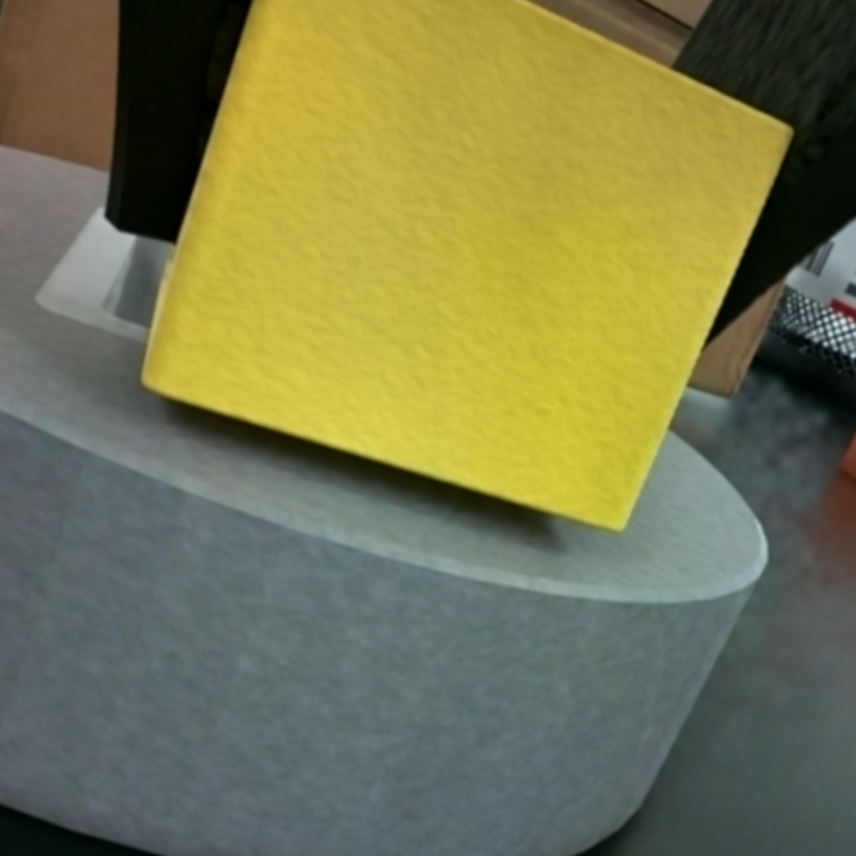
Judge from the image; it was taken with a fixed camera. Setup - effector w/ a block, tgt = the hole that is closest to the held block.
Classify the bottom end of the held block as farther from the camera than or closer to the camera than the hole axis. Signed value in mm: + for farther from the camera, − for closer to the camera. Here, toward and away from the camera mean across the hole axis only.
-24.4
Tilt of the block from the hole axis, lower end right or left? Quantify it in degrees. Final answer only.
Right, 1°
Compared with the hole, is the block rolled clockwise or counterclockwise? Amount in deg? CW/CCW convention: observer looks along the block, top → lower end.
Counterclockwise, 1°
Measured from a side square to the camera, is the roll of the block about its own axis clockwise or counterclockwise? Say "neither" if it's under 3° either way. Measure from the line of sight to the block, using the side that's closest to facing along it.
Counterclockwise
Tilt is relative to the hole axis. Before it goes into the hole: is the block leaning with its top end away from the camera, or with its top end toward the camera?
away
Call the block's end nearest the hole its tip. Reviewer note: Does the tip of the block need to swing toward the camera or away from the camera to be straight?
The tip needs to swing 2° away from the camera.
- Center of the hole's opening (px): [318, 335]
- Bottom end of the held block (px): [374, 401]
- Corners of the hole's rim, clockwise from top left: [140, 227], [468, 351], [523, 459], [98, 311]
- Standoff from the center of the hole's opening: 2.4 mm
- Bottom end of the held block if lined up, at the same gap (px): [326, 312]
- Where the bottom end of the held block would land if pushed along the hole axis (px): [364, 428]
